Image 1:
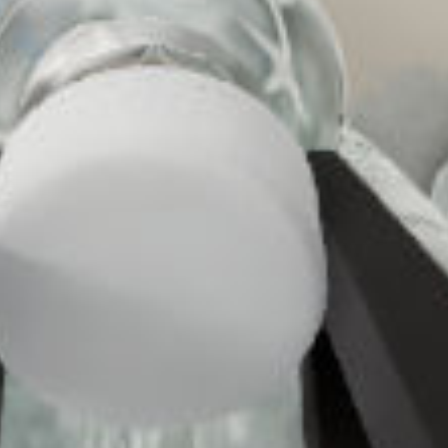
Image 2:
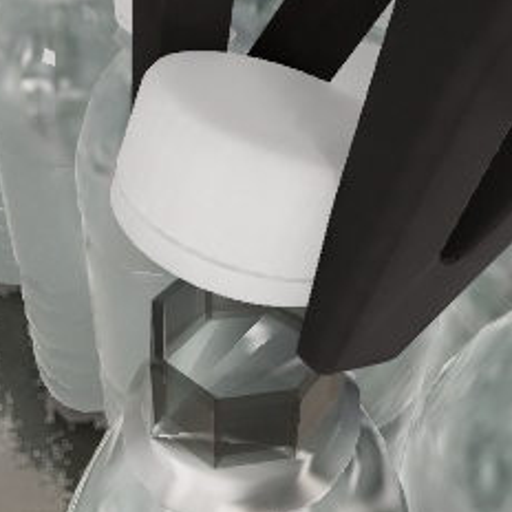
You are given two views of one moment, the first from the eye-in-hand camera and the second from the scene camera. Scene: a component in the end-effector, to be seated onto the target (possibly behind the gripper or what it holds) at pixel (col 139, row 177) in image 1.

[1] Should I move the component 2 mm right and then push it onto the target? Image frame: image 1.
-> Not yet. That move goes the wrong way. Tilt the component's tail end 20 deg up in the image, pivoting on its leading end. Shift the component 2 mm left. Then push it straight on.
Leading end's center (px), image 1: (154, 210)
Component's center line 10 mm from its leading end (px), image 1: (148, 273)
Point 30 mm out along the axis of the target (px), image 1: (124, 246)
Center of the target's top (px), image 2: (248, 321)
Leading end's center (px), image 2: (244, 221)
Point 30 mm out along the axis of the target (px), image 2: (256, 103)
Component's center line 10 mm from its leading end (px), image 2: (274, 139)
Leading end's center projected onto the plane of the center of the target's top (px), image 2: (242, 309)
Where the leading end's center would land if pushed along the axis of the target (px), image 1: (157, 182)
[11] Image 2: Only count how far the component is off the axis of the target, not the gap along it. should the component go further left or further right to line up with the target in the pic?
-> further right
